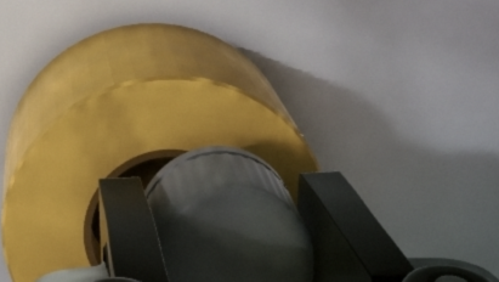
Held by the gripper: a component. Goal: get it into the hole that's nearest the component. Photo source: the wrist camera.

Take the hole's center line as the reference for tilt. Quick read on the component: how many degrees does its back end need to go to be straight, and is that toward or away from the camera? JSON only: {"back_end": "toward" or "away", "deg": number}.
{"back_end": "away", "deg": 4}
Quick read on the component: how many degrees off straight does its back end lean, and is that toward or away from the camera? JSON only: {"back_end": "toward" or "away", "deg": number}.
{"back_end": "toward", "deg": 4}
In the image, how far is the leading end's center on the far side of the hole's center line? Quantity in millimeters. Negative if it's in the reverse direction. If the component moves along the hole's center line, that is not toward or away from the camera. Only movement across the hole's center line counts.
-7
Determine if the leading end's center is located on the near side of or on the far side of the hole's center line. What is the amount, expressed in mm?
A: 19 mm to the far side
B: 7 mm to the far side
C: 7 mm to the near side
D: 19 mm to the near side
C
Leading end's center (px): (214, 226)
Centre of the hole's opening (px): (165, 230)
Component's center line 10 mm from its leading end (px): (224, 253)
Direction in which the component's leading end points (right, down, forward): [0.00, -0.24, 0.97]
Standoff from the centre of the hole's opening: 15 mm
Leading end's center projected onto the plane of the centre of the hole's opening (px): (199, 185)
